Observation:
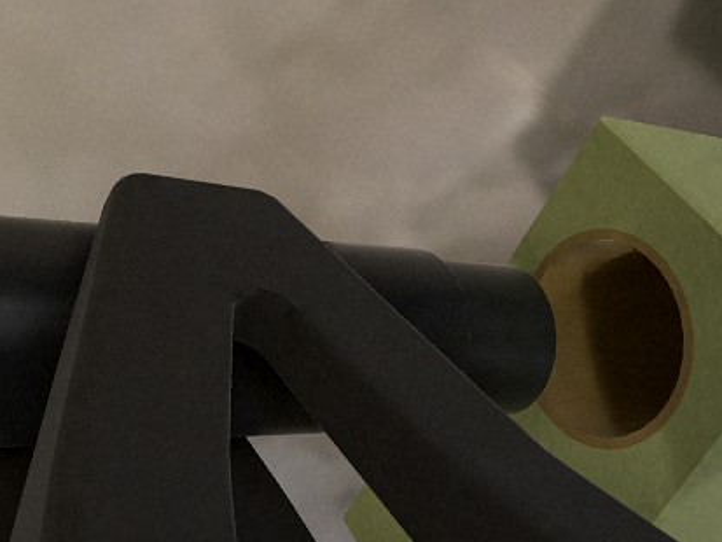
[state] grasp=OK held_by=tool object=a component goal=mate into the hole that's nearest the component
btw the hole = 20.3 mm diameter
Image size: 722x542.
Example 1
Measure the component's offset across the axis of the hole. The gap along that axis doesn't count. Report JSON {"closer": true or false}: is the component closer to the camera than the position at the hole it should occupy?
{"closer": false}
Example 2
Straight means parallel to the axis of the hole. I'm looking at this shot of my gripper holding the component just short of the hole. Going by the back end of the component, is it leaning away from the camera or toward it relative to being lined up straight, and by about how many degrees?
Away from the camera, 4°
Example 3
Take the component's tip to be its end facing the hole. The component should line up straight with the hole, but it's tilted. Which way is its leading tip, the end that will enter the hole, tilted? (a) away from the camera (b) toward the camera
b
